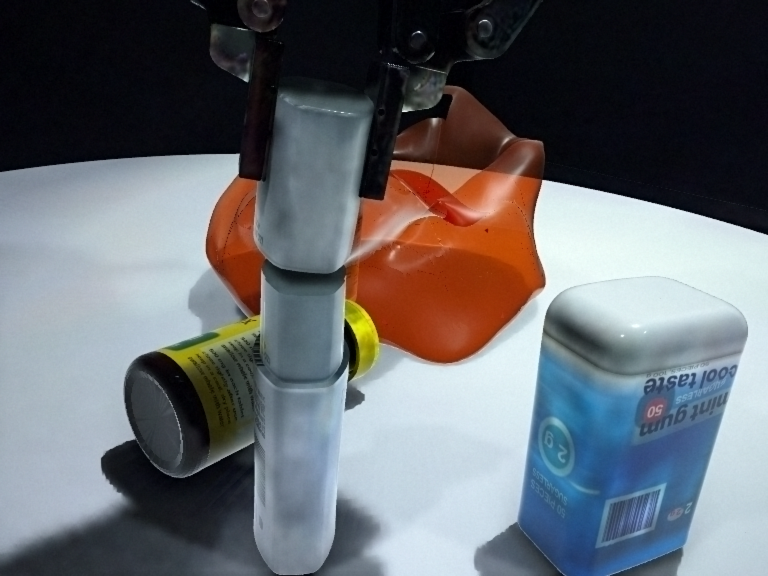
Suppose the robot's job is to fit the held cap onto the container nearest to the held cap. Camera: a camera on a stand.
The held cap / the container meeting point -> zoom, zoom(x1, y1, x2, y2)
zoom(100, 0, 430, 330)
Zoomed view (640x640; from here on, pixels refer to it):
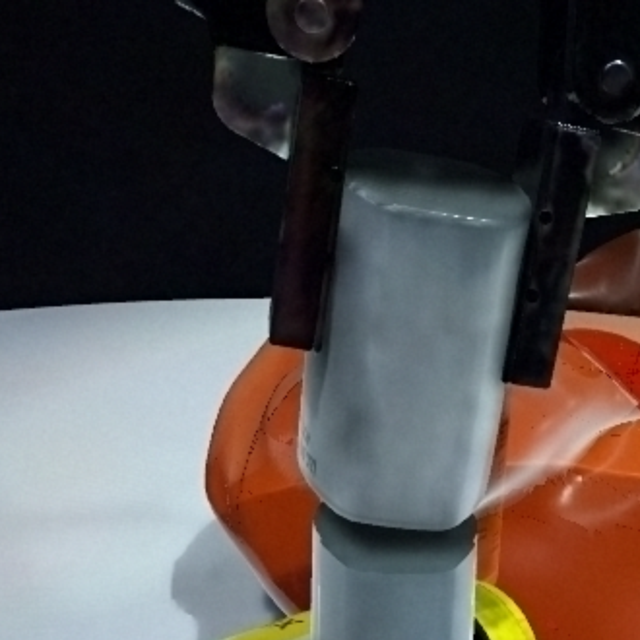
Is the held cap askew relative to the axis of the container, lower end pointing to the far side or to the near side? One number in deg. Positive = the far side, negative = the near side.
4.0
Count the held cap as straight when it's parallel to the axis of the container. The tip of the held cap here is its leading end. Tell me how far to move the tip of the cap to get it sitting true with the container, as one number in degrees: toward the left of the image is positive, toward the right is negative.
-5.2°
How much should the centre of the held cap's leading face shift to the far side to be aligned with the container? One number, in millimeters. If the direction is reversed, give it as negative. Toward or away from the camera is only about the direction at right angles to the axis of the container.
-11
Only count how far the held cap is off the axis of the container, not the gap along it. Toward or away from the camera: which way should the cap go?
Toward the camera
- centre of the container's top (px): (396, 520)
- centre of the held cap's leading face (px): (393, 464)
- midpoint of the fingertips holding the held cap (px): (407, 356)
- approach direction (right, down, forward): [-0.09, 0.92, 0.39]
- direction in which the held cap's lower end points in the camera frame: [-0.18, 0.88, 0.44]
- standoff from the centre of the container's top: 5 mm
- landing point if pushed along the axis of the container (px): (392, 495)
